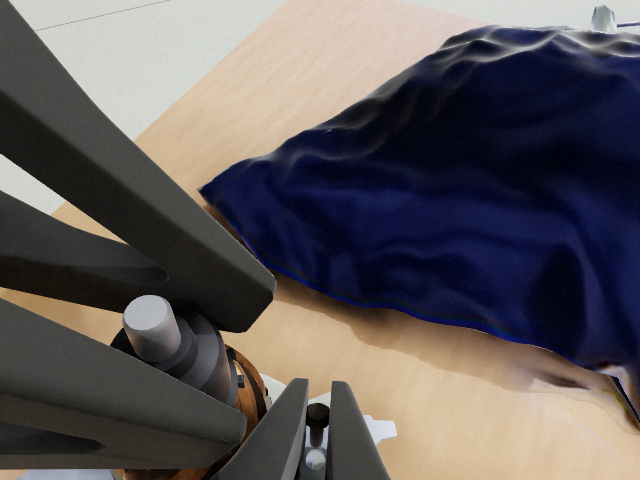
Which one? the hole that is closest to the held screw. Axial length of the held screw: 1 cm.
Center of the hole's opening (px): [315, 459]
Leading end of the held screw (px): [316, 442]
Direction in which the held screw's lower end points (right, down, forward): [-0.04, 0.83, 0.56]
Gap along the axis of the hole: 5 mm
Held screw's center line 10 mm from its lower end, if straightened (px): [317, 424]
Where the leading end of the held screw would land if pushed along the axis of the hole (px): [315, 450]
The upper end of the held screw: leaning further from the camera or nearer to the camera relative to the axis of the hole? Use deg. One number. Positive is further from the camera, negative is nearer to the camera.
16
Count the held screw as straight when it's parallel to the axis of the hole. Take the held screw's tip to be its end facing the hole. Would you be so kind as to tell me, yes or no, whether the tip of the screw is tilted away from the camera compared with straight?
No
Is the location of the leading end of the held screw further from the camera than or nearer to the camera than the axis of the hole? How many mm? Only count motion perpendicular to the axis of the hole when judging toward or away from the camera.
Further, 2 mm
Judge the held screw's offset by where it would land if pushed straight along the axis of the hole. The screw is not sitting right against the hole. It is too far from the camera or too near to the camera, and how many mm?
Too far from the camera, by 2 mm.
